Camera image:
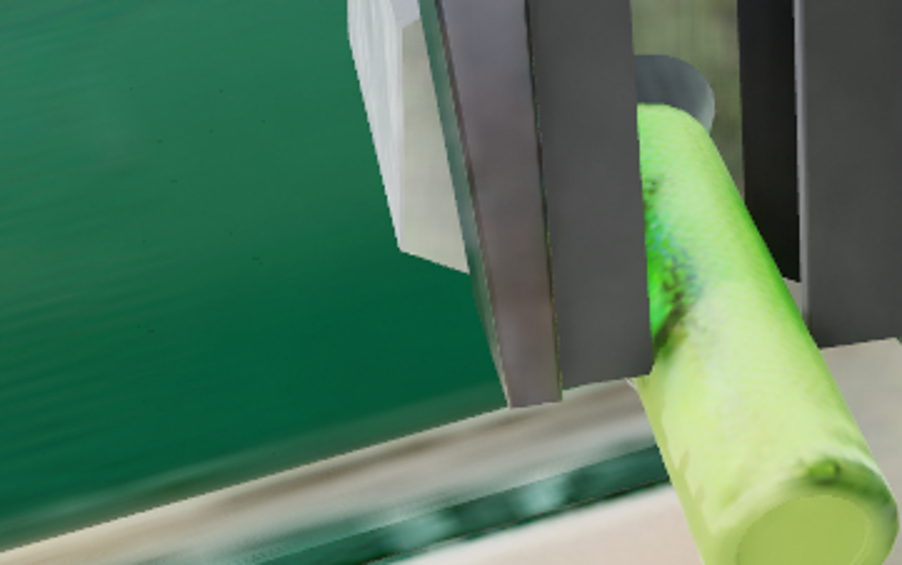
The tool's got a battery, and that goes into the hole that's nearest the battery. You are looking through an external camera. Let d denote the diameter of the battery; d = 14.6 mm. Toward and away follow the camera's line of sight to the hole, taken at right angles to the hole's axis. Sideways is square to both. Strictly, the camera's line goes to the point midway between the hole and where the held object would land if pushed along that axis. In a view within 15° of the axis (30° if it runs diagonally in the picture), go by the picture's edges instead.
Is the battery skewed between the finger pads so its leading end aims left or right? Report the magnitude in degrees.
0 degrees
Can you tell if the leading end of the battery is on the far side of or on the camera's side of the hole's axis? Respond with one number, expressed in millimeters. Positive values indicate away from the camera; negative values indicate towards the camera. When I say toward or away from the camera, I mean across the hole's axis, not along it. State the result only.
4
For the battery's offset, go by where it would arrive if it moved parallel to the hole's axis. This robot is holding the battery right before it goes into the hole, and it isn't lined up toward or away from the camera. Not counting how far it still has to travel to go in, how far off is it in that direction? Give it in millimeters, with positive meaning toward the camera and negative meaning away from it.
-4 mm
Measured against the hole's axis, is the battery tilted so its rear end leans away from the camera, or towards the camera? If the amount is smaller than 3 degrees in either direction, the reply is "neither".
towards
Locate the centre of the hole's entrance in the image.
[635, 122]
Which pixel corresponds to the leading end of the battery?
[637, 166]
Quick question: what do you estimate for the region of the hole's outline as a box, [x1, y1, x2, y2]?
[557, 54, 714, 186]
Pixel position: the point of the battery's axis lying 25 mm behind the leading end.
[706, 324]
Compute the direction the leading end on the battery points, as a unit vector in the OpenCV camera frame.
[-0.13, -0.59, 0.80]
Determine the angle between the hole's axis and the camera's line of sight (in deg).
39
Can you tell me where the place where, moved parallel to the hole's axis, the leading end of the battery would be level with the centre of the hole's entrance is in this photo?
[633, 156]
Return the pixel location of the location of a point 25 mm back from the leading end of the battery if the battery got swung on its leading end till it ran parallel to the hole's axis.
[710, 340]
